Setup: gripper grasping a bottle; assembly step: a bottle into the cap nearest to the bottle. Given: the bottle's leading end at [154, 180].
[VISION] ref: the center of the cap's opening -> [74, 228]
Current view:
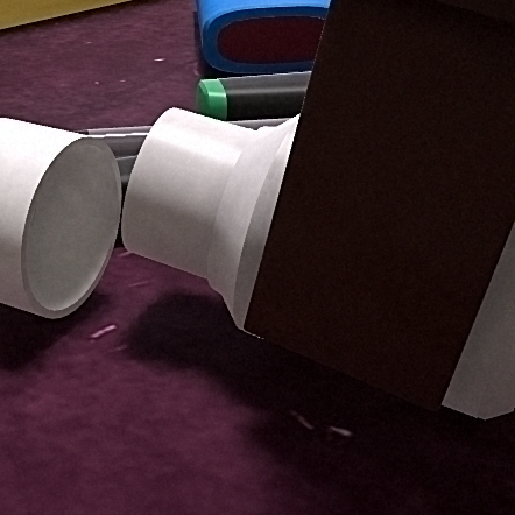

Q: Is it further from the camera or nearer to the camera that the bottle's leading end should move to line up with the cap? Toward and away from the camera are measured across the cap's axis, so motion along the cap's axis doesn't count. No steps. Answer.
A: Nearer
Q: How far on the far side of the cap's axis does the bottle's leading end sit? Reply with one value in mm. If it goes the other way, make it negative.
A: 8
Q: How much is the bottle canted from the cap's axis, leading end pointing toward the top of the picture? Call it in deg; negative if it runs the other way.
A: 4.3
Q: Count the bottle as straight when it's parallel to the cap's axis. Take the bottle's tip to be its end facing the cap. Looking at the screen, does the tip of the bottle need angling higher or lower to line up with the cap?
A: Lower
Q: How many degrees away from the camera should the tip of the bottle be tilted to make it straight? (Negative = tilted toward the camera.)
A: 8.9°
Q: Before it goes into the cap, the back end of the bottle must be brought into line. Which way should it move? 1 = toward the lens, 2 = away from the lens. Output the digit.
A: 1
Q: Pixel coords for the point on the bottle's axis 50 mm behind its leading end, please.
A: [474, 283]
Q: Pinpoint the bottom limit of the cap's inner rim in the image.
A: [53, 310]
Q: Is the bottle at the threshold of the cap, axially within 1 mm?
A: No
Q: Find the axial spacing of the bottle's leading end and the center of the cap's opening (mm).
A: 8 mm
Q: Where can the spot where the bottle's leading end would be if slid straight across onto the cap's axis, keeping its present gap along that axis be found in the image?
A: [116, 239]
